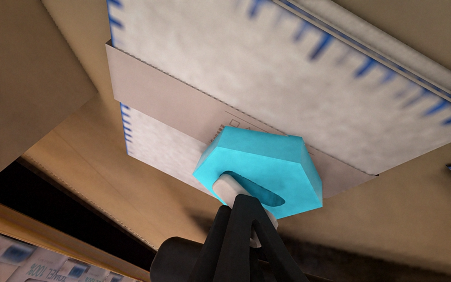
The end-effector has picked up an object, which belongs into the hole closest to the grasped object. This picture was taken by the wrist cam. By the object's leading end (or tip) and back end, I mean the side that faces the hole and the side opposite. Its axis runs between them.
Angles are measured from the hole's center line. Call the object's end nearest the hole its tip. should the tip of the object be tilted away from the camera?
no

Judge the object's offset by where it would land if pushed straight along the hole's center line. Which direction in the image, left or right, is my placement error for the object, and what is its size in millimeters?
Left, 1.4 mm

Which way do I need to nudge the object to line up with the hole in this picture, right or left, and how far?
Right, 1.4 mm

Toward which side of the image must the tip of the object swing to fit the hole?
Left

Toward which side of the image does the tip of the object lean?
Right
